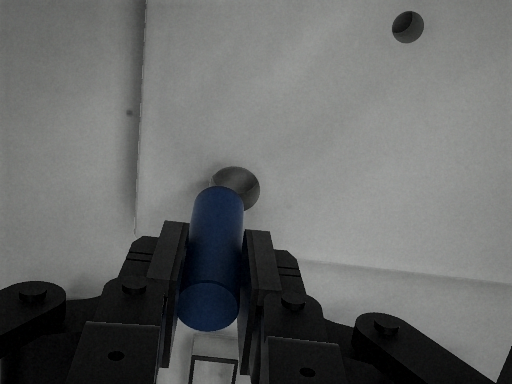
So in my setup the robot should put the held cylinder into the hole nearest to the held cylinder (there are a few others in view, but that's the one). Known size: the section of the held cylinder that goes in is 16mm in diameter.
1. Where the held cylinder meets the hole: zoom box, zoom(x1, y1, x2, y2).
zoom(110, 110, 350, 350)
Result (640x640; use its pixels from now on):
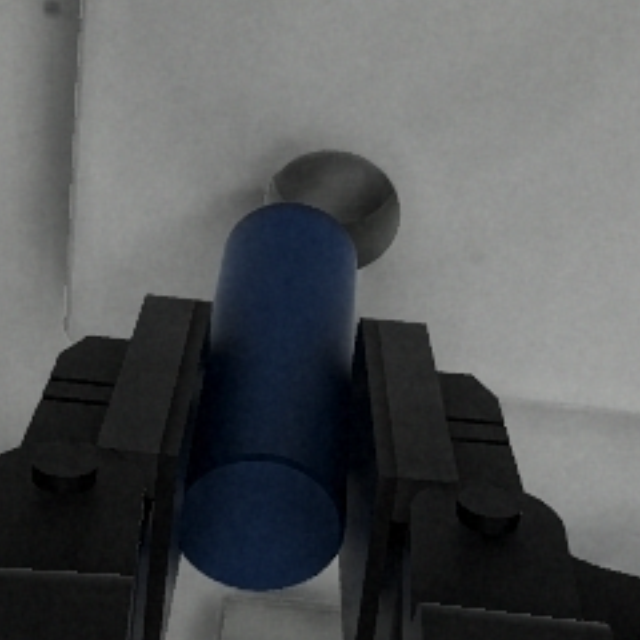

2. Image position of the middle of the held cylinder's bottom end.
(290, 260)

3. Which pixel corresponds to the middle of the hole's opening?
(331, 213)

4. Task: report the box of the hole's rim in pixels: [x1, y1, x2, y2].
[263, 152, 398, 273]

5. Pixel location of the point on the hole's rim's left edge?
(262, 206)

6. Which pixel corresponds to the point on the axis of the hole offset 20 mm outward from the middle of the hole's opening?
(325, 293)

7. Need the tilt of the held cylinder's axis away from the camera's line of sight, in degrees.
29.6°

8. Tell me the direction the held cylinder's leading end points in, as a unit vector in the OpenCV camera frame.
[0.00, -0.47, 0.88]

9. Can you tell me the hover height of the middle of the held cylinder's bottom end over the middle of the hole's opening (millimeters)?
8.4 mm

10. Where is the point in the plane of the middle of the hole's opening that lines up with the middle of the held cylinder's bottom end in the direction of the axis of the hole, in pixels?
(294, 227)

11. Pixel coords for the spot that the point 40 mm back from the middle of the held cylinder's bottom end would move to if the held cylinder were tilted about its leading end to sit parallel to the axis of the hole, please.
(266, 455)

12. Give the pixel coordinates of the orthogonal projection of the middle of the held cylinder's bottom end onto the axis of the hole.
(328, 245)

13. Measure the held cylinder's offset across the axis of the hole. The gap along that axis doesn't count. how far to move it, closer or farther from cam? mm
closer, 2.5 mm

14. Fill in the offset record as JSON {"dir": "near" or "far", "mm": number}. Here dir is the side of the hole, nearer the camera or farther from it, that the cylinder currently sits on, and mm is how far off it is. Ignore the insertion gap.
{"dir": "far", "mm": 2.5}

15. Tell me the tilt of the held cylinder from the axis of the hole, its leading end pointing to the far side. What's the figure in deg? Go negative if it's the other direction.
-1.2

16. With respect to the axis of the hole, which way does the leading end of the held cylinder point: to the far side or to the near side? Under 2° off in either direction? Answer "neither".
neither
